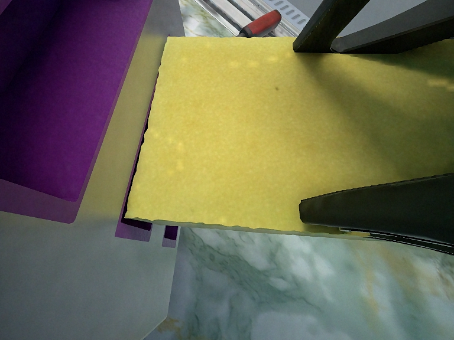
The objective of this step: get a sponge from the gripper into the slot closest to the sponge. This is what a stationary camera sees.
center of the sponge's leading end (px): (159, 127)
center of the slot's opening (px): (159, 132)
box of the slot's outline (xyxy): [119, 40, 180, 232]
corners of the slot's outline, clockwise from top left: (168, 40), (180, 85), (150, 232), (119, 221)
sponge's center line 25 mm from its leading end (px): (227, 130)
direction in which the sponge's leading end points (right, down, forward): [-1.00, -0.05, 0.08]
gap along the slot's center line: 0.7 mm
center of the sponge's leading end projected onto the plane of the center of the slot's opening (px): (158, 127)
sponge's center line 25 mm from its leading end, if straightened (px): (227, 131)
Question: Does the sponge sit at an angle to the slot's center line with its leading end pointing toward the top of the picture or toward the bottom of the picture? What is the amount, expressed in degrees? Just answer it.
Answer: 1.0° down
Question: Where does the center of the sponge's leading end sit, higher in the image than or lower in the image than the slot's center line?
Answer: higher
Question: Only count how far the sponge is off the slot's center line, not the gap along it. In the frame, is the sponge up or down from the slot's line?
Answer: It's up from the line in the frame.
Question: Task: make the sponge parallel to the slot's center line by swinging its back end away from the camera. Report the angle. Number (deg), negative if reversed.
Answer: 2.5
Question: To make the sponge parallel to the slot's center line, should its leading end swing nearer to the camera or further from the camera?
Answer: nearer
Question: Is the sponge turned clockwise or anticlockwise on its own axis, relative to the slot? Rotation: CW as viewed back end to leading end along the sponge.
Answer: anticlockwise
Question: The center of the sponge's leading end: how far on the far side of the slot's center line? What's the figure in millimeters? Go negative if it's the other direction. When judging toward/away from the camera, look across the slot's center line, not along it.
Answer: -1.5
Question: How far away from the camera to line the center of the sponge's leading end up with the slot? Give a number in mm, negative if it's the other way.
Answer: 1.5
